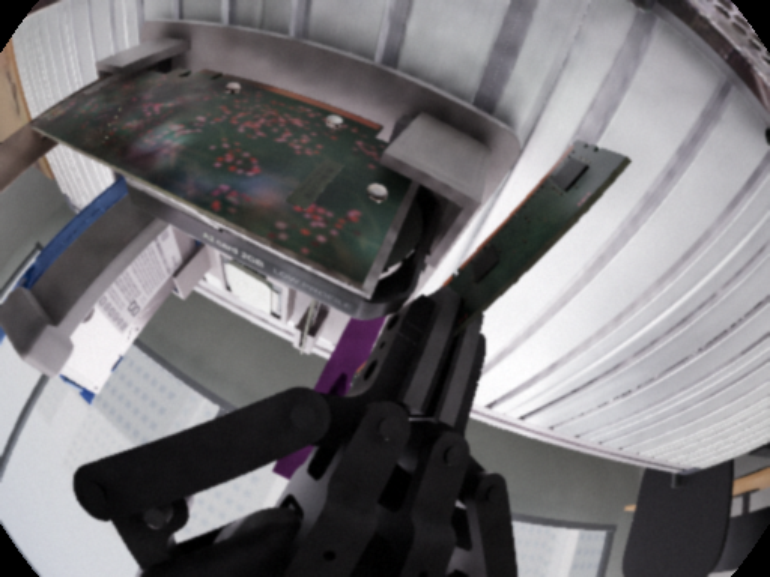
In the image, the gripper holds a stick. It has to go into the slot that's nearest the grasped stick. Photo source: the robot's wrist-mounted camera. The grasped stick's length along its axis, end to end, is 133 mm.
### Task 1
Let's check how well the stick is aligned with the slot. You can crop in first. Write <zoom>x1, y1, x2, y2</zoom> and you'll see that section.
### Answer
<zoom>240, 240, 530, 530</zoom>
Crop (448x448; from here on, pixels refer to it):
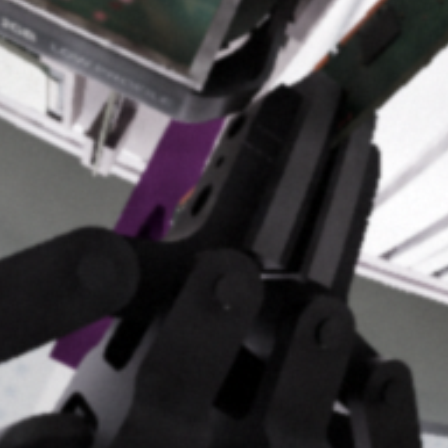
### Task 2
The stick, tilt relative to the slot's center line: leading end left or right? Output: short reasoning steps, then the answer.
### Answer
Leading end at (166, 243)
50 mm back along its center line: (272, 148)
If it were straight, that would be at (219, 191)
The difference has a component of 60.7 px right
At about 4.51 px/mm, that's 60.7 / 4.51 = 13.5 mm
Its tail end leans asin(13.5 / 50) = 16° that way, so its leading end points left
Answer: Left
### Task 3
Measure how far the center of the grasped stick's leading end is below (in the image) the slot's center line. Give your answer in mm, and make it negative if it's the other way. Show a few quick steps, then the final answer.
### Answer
Leading end at (166, 243), slot at (142, 248)
Gap along the axis ≈ 26.9 mm
Pushed straight in, it lands at (150, 259)
Its miss has a component of 10.5 px toward the bottom of the picture
Scale that way ≈ 2.8 px/mm
Offset = 10.5 / 2.8 = 3.8 mm
Answer: 3.8
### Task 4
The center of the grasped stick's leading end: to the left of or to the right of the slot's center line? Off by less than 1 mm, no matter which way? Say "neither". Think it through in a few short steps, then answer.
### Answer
Leading end at (166, 243), slot at (142, 248)
Gap along the axis ≈ 26.9 mm
Pushed straight in, it lands at (150, 259)
Its miss has a component of 8.3 px right
Scale that way ≈ 2.91 px/mm
Offset = 8.3 / 2.91 = 2.9 mm
Answer: Right
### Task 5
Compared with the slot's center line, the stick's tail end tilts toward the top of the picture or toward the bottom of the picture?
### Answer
Up
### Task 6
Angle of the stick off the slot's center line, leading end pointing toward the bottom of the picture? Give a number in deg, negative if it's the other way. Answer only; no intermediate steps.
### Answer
15
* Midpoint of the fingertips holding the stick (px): (311, 131)
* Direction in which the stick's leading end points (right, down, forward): [-0.55, 0.65, 0.53]
